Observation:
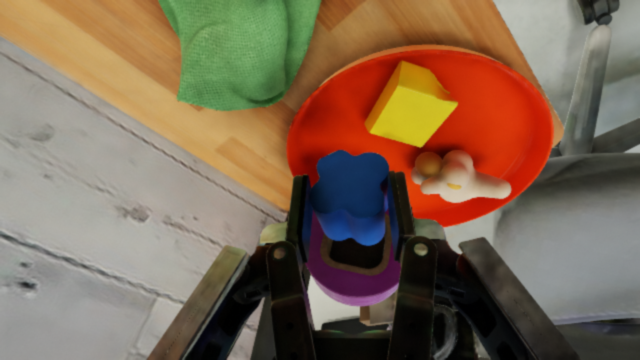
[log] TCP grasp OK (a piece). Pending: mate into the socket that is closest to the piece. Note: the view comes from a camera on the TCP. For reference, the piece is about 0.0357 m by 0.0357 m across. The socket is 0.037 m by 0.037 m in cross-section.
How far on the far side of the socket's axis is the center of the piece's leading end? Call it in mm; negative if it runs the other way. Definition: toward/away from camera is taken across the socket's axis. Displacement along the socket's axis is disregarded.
4

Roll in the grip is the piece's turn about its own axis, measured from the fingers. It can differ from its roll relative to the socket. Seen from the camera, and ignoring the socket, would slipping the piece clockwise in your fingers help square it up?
No

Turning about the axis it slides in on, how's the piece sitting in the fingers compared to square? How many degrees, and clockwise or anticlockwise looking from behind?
12 degrees clockwise
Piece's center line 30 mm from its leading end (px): x=350, y=190
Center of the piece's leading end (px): x=355, y=213
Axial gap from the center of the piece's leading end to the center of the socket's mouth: 33 mm

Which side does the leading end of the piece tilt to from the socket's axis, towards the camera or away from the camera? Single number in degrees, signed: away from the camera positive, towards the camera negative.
0

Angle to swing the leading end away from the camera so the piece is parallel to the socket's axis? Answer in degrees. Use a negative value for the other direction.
0

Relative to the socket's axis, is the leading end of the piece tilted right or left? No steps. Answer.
Right

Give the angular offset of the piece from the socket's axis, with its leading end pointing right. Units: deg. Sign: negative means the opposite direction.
4
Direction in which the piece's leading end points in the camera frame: [0.18, 0.48, 0.86]

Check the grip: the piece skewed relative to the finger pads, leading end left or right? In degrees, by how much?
Right, 3°
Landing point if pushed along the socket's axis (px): x=356, y=232
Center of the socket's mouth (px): x=357, y=238
